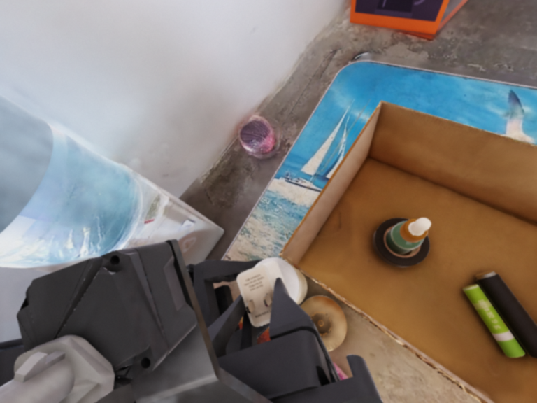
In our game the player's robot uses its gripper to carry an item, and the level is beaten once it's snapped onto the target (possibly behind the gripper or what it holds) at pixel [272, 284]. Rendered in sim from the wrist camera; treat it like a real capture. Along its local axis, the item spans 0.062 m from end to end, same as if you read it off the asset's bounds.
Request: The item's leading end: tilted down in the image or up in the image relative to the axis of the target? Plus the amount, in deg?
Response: up, 10°

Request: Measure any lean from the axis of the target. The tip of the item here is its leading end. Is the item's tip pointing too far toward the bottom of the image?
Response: No

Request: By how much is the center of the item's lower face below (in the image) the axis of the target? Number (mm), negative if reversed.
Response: 0

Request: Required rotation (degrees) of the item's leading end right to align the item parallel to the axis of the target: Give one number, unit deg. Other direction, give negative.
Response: 2

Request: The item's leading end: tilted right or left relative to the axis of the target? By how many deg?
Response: left, 2°

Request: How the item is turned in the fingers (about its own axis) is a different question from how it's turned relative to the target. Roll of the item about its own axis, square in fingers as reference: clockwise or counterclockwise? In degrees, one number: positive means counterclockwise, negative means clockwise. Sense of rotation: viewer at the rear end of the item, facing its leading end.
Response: 2

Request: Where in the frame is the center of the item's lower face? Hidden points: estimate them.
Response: (271,284)

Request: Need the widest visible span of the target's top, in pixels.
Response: 56 px

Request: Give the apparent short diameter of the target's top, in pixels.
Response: 51 px

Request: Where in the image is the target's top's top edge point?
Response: (272,257)

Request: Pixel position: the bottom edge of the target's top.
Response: (272,314)

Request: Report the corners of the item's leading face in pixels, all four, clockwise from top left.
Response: (251,269), (276,259), (292,300), (266,311)

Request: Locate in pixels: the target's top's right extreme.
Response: (298,284)

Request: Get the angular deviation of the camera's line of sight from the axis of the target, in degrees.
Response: 13°

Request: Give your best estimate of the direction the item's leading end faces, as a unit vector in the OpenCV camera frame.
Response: [0.20, 0.19, 0.96]

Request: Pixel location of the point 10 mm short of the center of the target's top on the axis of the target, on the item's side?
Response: (269,284)

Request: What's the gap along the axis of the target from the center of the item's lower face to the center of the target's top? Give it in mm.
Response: Unclear from nearly end-on: roughly 0 to 21 mm. A look from the side would help.

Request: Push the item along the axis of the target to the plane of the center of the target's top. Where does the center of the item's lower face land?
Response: (272,284)

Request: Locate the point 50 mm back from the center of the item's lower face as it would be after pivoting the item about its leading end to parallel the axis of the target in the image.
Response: (255,282)
